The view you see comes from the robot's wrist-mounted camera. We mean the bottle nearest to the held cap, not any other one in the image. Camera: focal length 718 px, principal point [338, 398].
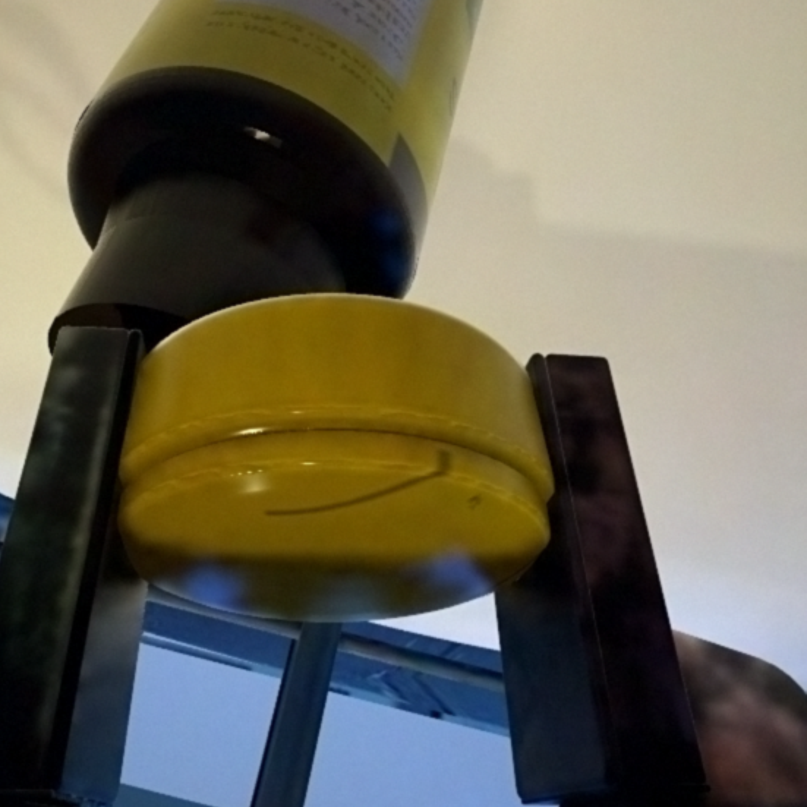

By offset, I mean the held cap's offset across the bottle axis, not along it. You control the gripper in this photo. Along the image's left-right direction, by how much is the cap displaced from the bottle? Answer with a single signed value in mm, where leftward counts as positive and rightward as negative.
-17 mm
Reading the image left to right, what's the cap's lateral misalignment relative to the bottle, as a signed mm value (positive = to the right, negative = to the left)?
+17 mm
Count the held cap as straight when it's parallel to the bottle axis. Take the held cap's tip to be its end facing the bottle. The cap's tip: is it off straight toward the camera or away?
Away, by 4.0°.
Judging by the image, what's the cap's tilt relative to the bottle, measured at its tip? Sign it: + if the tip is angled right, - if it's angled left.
-13.0°
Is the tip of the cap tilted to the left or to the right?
The tip is tilted to the left.
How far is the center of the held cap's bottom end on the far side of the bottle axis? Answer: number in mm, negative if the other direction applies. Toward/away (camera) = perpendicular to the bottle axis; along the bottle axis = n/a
-16
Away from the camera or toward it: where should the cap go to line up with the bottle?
Away from it
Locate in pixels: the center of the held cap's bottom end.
[332, 422]
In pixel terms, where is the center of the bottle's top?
[175, 390]
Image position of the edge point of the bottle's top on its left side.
[46, 345]
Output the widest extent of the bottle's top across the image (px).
269 px
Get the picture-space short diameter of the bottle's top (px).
124 px
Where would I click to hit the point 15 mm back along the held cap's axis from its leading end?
[331, 565]
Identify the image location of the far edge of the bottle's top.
[166, 442]
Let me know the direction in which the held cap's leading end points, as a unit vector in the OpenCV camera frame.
[0.00, -0.85, 0.53]
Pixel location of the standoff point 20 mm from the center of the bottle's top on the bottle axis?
[110, 542]
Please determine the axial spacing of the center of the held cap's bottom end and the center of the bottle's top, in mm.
6 mm
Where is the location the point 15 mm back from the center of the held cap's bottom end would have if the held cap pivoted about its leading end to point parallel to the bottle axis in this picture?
[293, 561]
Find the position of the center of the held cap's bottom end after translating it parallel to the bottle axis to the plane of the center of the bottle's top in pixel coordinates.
[344, 375]
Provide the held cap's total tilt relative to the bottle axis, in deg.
13.6 degrees
